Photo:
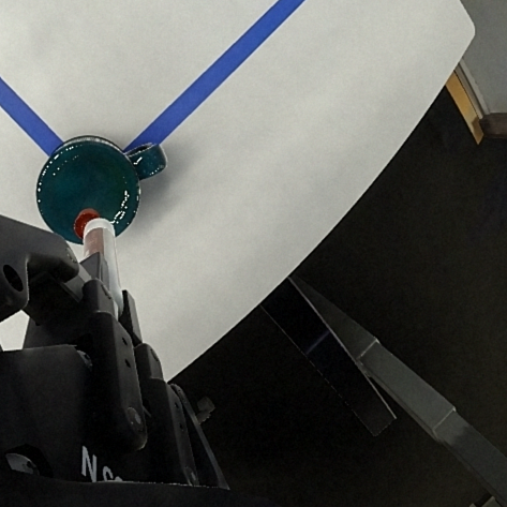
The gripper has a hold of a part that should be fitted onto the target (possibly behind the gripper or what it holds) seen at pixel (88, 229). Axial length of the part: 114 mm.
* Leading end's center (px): [99, 232]
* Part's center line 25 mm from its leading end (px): [99, 247]

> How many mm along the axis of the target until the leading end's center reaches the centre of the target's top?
Hard to tell from nearly end-on: roughly 0 to 18 mm. A side view would settle it.
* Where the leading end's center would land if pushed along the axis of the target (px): [98, 227]

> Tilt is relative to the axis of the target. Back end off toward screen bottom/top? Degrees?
Toward screen bottom, 4.4°

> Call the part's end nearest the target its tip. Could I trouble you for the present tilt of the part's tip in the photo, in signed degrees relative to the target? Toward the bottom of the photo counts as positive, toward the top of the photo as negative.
-4.4°

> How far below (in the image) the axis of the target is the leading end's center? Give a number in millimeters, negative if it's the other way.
-0.9
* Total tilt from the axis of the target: 4.4°
